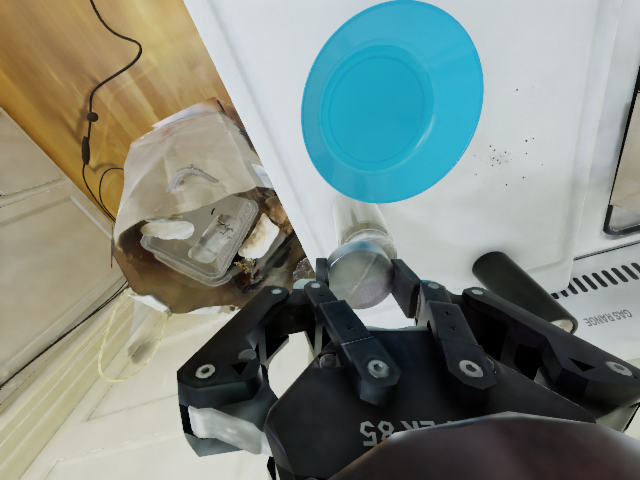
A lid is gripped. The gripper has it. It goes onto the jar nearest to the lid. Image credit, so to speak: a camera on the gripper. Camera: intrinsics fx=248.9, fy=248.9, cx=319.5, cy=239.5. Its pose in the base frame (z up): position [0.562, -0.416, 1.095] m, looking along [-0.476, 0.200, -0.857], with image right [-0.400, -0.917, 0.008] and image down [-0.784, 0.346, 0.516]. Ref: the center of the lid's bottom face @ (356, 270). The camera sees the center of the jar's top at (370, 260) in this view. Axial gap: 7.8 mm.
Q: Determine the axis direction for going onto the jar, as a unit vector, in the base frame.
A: [0.00, 0.00, -1.00]

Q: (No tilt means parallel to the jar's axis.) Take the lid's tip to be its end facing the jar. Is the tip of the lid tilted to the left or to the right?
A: The tip is tilted to the left.

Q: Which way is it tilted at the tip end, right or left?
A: left

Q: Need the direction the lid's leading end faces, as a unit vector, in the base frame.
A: [-0.13, 0.07, -0.99]

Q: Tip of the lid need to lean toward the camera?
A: Yes

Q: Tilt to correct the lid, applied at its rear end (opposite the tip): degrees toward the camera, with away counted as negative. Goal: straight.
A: -8°

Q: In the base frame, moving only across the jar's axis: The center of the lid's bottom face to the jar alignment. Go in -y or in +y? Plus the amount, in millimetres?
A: -y, 10.5 mm

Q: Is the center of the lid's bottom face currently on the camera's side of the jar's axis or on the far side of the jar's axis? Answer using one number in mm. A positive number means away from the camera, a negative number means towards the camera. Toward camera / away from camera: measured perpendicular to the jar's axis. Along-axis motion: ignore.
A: 0.0

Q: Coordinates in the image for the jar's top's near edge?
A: (364, 237)

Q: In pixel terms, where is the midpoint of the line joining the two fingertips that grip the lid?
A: (357, 270)

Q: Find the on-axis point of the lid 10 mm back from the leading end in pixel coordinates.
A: (359, 278)

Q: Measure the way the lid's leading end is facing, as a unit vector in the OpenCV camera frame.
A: [-0.02, -0.38, 0.92]

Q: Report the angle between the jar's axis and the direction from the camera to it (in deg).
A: 37 degrees

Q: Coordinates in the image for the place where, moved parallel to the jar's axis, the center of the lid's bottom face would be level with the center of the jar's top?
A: (355, 263)

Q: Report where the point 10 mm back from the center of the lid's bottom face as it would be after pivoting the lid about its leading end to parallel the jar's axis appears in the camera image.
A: (359, 280)
